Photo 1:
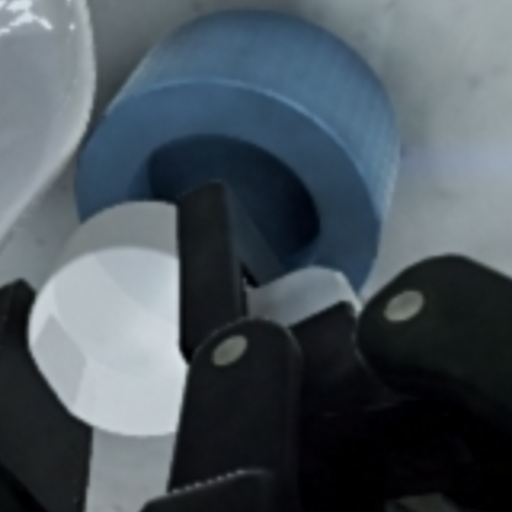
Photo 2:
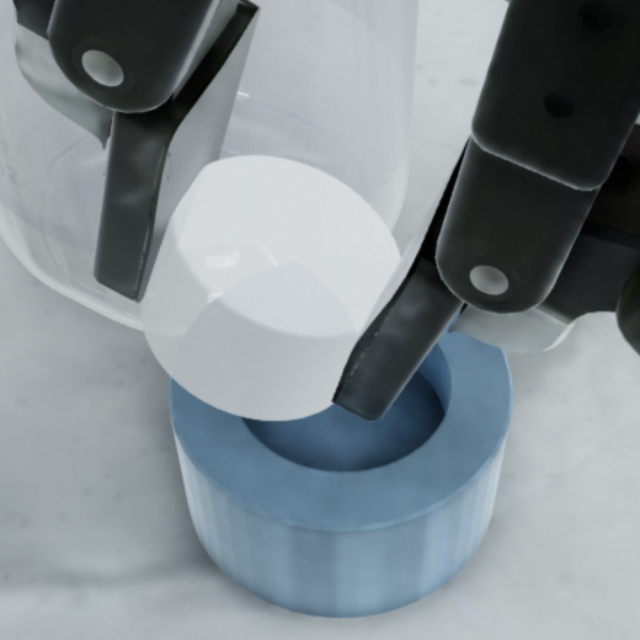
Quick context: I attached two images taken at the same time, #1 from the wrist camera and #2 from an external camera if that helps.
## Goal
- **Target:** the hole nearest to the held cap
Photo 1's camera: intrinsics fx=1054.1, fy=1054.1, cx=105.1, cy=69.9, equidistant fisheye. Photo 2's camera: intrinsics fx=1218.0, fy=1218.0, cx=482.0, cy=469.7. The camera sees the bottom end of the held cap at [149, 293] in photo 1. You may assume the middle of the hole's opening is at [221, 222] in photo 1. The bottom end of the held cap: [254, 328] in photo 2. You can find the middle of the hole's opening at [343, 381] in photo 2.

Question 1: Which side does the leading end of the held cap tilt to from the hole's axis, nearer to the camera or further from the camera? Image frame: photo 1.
further

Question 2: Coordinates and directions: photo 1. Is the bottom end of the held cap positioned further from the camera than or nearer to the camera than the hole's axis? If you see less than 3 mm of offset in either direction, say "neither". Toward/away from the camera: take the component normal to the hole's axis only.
further

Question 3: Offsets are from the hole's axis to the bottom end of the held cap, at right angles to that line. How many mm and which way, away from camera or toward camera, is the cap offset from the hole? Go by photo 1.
10.9 mm away from the camera.

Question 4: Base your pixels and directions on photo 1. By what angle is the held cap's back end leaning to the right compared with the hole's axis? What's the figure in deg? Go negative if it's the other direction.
4.8

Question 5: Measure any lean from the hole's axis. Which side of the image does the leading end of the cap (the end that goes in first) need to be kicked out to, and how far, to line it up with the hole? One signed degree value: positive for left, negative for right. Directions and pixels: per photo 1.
-4.8°
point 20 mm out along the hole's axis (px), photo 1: [183, 303]
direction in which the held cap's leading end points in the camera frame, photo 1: [0.16, -0.20, 0.97]
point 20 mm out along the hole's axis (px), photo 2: [343, 285]
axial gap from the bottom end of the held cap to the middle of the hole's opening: 9.4 mm
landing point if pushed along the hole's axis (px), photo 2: [258, 372]
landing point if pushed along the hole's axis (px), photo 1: [168, 257]
